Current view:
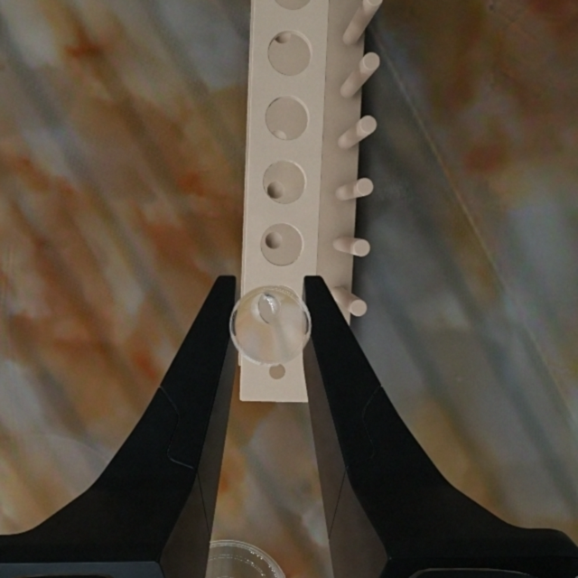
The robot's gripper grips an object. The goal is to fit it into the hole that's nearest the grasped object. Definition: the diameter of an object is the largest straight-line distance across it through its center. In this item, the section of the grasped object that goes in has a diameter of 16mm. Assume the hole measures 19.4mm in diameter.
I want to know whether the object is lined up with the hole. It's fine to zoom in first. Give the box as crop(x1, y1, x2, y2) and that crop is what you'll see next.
crop(190, 240, 310, 360)
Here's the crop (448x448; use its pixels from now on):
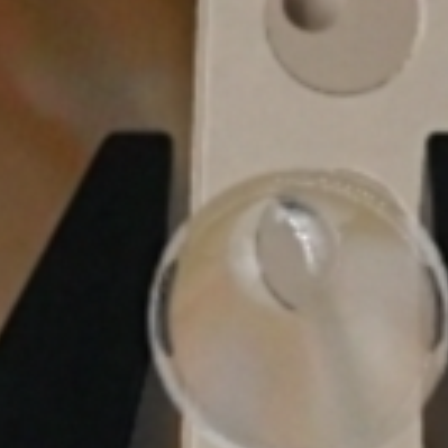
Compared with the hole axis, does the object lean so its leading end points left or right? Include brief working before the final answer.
Leading end at (284, 251)
50 mm back along its center line: (287, 261)
If it were straight, that would be at (304, 311)
The difference has a component of 16.7 px left
At about 9.62 px/mm, that's 16.7 / 9.62 = 1.7 mm
Its tail end leans asin(1.7 / 50) = 2° that way, so its leading end points right
Answer: Right
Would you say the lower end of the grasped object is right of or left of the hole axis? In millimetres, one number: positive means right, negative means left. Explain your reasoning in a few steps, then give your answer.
Leading end at (284, 251), hole at (335, 246)
Gap along the axis ≈ 2.8 mm
Pushed straight in, it lands at (283, 248)
Its miss has a component of 52.1 px left
Scale that way ≈ 7.99 px/mm
Offset = 52.1 / 7.99 = 6.5 mm
Answer: -6.5
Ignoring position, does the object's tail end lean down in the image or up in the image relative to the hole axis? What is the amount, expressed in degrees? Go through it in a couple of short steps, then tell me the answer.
Leading end at (284, 251)
50 mm back along its center line: (287, 261)
If it were straight, that would be at (304, 311)
The difference has a component of 50.0 px up in the image
At about 9.54 px/mm, that's 50.0 / 9.54 = 5.2 mm
Its tail end leans asin(5.2 / 50) = 6° that way, so its leading end points down in the image
Answer: Up, 6°
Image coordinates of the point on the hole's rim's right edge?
(414, 245)
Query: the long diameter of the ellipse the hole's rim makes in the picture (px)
157 px
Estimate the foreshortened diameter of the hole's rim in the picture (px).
154 px
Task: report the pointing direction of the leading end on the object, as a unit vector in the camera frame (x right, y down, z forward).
[-0.04, 0.01, 1.00]
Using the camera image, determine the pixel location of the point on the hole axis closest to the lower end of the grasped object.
(337, 249)
